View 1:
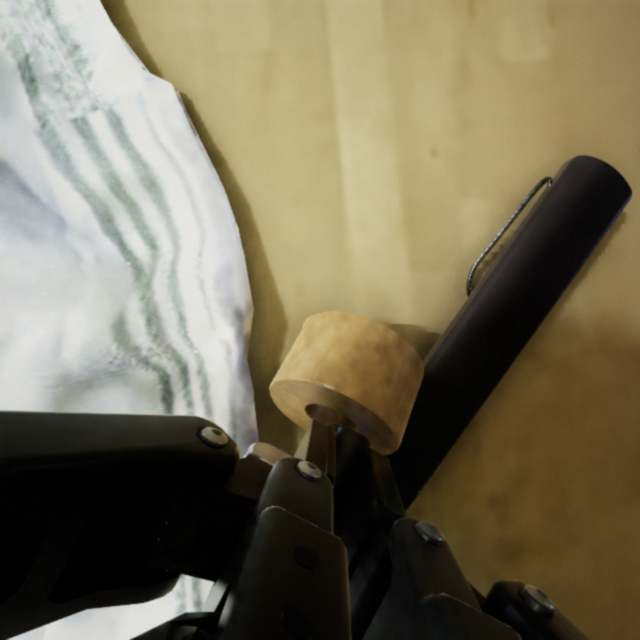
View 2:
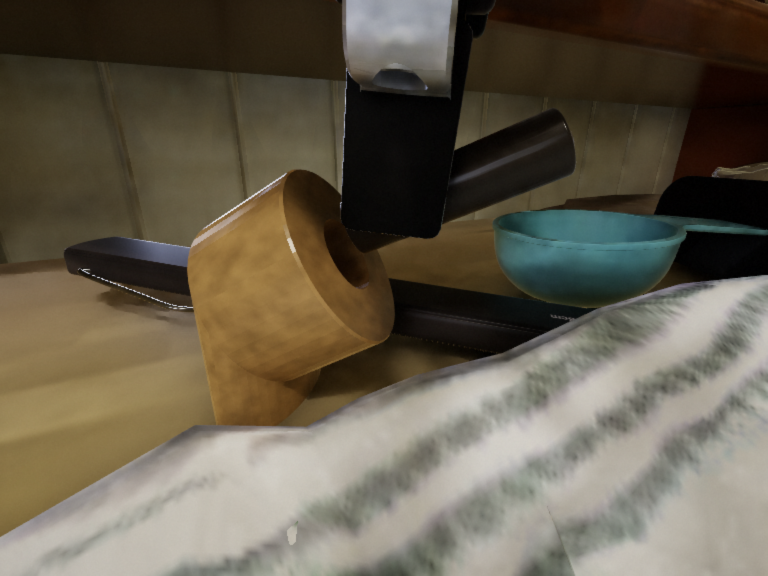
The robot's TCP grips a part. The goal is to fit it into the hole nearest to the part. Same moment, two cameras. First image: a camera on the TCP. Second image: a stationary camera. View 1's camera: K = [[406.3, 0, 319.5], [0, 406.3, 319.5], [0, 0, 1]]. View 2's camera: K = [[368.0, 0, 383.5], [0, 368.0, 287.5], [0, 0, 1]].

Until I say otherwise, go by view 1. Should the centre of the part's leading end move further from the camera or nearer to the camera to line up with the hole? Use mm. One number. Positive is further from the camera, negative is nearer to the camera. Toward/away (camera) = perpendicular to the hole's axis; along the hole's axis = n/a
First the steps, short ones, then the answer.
View 1: leading end at (350, 431), hole at (331, 420)
View 2: leading end at (351, 228), hole at (347, 254)
Let g be the gap along the axis, d the offset away from view 1's camera, and s the offset to the right in view 1
s ≈ 6.8 mm
In view 1 it looks 0.6 mm out along the axis: 0.94 g + 0.35 d - 0.01 s = 0.6
In view 2 it looks -5.2 mm across the axis (down is positive): 0.94 d - 0.33 s = -5.2
Solving: g = 1.9 mm, d = -3.1 mm
Answer: +3.1
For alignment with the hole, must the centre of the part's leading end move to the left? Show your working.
Leading end at (350, 431), hole at (331, 420)
Gap along the axis ≈ 1.9 mm
Pushed straight in, it lands at (352, 426)
Its miss has a component of 22.4 px to the right
Scale that way ≈ 3.29 px/mm
Offset = 22.4 / 3.29 = 6.8 mm
Answer: Yes
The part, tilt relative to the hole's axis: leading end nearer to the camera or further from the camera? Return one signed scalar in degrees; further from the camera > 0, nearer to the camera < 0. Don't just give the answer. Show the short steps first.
Leading end at (350, 431)
10 mm back along its center line: (337, 463)
If it were straight, that would be at (337, 462)
The difference has a component of 1.1 px further from the camera
At about 0.97 px/mm, that's 1.1 / 0.97 = 1.1 mm
Its rear end leans asin(1.1 / 10) = 6° that way, so its leading end points nearer to the camera
Answer: -6
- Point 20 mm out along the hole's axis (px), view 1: (303, 481)
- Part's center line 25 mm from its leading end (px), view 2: (449, 187)
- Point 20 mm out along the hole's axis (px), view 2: (423, 213)
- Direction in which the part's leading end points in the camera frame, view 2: [-0.91, 0.32, 0.28]
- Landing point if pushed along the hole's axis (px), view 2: (345, 231)
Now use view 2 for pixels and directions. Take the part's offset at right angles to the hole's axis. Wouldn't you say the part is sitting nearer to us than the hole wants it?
No
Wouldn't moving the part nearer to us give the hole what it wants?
Yes
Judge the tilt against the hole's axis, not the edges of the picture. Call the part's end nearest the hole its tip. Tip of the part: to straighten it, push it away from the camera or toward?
Away
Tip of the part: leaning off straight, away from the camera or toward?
Toward
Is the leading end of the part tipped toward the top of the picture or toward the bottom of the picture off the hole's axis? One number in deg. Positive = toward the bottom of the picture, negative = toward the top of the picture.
-6
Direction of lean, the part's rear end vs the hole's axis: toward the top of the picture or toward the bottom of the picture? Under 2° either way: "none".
Down
